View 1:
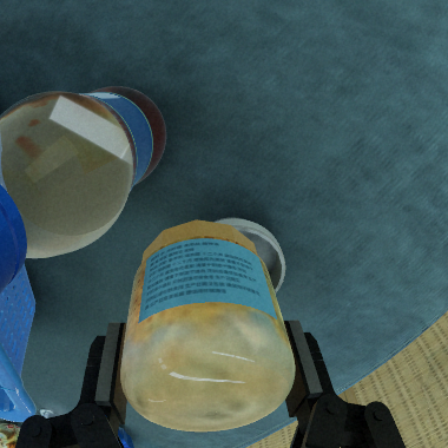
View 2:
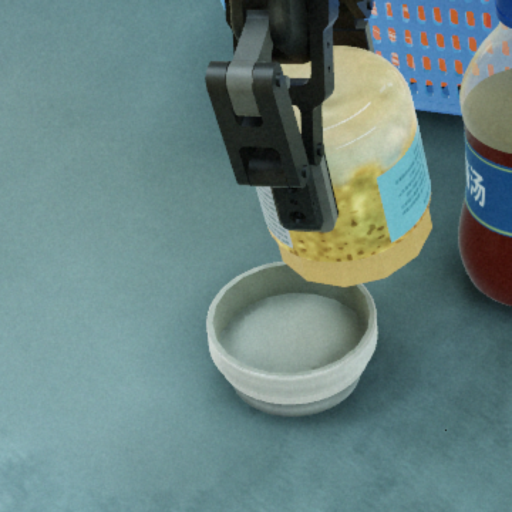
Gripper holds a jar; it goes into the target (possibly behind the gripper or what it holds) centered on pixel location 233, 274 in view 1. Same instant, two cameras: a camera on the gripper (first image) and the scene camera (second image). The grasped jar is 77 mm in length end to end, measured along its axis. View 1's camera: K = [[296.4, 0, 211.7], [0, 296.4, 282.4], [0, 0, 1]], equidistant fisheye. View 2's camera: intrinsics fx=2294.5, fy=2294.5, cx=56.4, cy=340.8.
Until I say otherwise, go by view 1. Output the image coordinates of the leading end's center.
(200, 271)

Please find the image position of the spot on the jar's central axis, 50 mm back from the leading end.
(206, 352)

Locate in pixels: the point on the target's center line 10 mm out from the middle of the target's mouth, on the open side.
(234, 283)

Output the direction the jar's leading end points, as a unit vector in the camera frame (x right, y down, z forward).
[-0.07, -0.68, 0.73]

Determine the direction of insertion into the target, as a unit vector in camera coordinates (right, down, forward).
[-0.01, -0.59, 0.81]

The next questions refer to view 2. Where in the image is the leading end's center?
(354, 230)

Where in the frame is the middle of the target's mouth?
(291, 317)

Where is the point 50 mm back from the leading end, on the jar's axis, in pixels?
(332, 140)

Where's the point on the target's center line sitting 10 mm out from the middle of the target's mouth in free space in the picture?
(289, 299)

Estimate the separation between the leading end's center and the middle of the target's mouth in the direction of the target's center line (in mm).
32 mm

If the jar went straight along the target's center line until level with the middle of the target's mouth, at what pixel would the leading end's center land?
(357, 287)

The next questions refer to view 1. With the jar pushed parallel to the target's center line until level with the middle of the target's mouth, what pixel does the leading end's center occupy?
(201, 242)

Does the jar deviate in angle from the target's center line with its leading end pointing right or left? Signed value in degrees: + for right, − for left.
-3

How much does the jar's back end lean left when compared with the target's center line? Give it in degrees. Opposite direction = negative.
-3

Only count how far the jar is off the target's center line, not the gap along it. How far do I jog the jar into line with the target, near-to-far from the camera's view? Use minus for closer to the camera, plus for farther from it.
+25 mm

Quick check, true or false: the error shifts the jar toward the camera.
True

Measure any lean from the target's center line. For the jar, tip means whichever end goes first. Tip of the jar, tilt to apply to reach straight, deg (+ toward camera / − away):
-7°

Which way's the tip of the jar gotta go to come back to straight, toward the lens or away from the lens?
Away

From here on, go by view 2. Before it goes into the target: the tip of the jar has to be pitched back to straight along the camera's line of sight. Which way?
Toward the lens

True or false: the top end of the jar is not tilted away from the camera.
True
